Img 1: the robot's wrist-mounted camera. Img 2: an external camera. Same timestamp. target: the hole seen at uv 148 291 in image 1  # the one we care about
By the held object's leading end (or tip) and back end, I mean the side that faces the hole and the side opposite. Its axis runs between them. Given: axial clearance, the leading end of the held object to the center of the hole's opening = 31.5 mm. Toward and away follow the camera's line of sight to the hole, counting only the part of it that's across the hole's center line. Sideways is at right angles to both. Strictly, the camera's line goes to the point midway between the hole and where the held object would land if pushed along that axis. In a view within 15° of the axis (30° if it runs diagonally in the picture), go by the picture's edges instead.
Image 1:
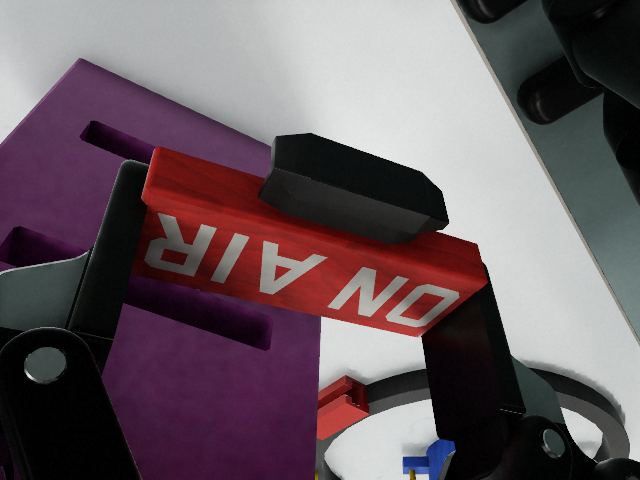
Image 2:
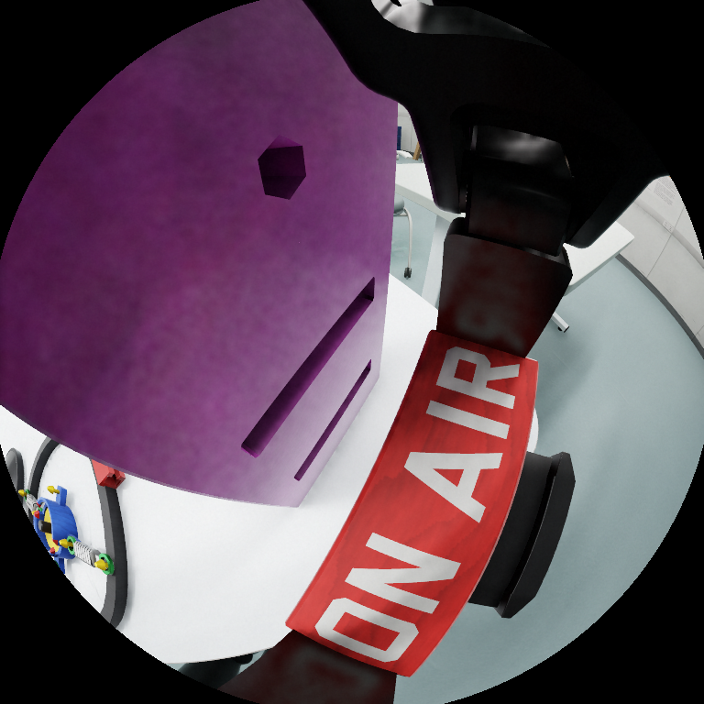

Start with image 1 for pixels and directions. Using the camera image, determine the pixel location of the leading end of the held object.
(286, 289)

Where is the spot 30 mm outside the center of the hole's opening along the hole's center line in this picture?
(182, 218)

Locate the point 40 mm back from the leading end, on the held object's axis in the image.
(367, 178)

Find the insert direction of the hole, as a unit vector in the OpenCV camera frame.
[-0.47, 0.64, 0.60]

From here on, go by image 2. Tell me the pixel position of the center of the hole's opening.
(321, 355)

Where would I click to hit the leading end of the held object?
(368, 483)

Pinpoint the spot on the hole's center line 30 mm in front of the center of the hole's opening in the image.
(409, 396)

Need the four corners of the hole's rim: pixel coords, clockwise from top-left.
(374, 275), (374, 299), (257, 459), (238, 448)

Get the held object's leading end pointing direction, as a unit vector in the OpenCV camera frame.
[-0.88, -0.28, 0.38]

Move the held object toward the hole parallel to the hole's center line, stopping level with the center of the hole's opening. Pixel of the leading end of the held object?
(252, 411)

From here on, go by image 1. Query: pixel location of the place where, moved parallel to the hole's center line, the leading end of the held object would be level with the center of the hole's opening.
(236, 357)

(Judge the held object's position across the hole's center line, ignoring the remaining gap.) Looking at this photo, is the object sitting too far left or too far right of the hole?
It's sitting too far right.

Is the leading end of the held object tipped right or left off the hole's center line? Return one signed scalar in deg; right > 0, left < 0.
1

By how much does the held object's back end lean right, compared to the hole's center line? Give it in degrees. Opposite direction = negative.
-1

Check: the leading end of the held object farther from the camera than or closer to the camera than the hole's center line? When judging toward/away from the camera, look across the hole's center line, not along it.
closer

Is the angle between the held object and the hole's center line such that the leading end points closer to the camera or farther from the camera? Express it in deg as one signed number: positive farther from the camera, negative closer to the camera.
7

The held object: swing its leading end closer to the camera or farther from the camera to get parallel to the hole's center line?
closer

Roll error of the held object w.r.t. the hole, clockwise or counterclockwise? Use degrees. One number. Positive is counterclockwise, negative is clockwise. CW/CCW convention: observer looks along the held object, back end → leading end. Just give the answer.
7

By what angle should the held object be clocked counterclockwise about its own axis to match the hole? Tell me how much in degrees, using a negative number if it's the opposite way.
-7

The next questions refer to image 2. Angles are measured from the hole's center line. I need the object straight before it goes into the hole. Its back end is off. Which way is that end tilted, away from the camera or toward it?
Toward the camera.
